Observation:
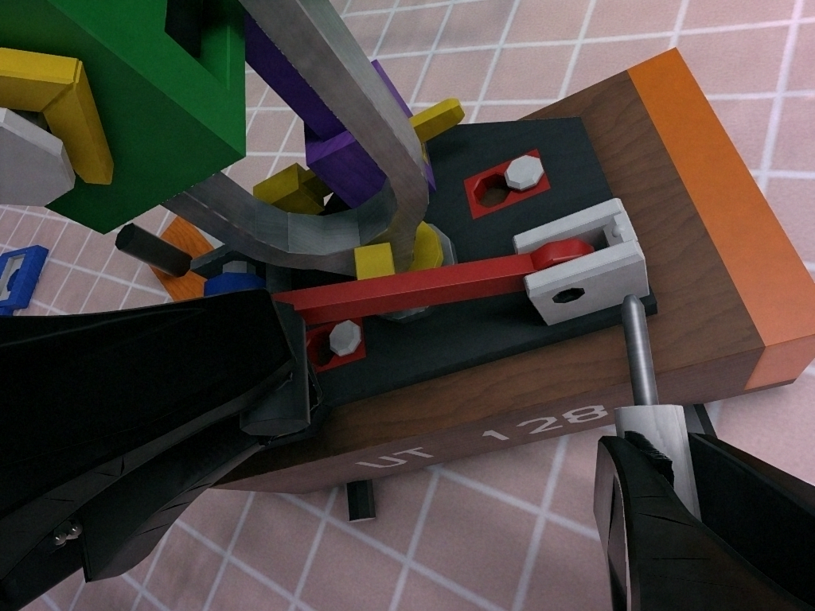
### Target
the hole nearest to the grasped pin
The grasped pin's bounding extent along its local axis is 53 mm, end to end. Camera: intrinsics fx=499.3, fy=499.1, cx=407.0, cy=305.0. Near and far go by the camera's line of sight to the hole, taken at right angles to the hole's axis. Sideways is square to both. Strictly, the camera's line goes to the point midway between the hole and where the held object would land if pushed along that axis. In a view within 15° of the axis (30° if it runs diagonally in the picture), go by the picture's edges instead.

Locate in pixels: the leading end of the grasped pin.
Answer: (630, 295)

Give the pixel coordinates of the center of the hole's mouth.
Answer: (568, 295)

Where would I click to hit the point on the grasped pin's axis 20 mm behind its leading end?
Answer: (642, 379)

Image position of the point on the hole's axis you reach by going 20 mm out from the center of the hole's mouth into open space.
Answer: (592, 369)

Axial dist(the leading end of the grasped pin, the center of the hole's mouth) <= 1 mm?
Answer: No

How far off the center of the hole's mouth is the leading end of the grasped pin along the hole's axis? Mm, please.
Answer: 5.7 mm

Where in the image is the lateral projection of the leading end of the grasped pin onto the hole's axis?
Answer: (574, 315)

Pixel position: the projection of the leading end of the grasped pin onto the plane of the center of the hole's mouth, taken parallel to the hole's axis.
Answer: (622, 274)

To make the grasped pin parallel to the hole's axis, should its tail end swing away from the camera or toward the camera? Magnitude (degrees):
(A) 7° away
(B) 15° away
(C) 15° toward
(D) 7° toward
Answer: D

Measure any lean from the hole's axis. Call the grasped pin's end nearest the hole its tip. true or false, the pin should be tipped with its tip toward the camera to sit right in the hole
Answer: false

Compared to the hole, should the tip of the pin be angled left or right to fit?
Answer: Left.

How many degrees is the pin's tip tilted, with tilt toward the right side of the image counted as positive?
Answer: 11°

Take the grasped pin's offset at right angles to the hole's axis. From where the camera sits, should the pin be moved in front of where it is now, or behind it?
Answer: behind
